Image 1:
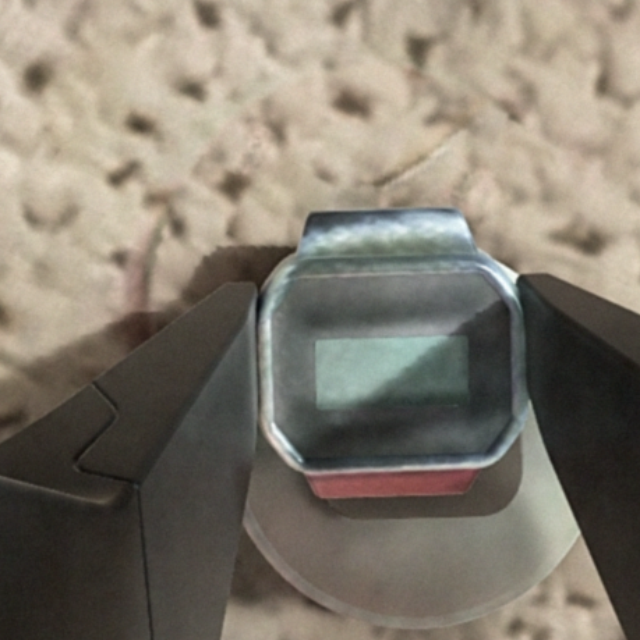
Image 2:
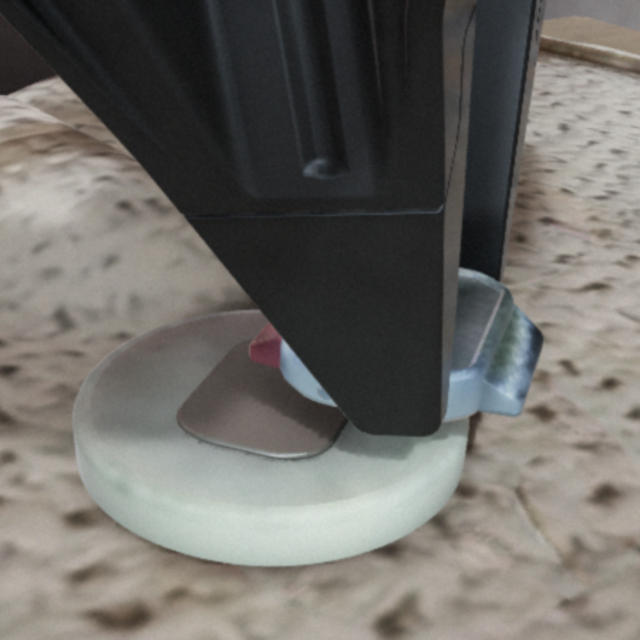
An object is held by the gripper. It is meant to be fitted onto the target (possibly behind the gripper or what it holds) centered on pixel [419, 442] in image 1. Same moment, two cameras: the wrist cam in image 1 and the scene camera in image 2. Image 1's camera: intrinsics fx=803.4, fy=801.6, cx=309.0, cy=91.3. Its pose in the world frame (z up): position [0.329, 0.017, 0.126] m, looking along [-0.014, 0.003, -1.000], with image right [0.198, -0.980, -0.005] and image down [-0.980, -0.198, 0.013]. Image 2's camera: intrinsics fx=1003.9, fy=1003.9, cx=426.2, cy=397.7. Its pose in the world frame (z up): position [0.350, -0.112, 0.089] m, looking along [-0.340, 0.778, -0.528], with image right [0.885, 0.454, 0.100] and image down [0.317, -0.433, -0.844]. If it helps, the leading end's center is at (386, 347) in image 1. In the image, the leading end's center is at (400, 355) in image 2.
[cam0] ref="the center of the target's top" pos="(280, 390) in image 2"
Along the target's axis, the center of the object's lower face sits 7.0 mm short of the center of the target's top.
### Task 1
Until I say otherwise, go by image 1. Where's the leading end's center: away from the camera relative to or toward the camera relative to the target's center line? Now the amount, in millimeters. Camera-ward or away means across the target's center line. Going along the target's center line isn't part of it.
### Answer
16.9 mm toward
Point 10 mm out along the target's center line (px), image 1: (429, 476)
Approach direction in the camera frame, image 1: [0.01, -0.01, 1.00]
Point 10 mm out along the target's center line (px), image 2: (281, 329)
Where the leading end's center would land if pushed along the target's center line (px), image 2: (396, 396)
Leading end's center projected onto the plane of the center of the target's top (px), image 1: (382, 331)
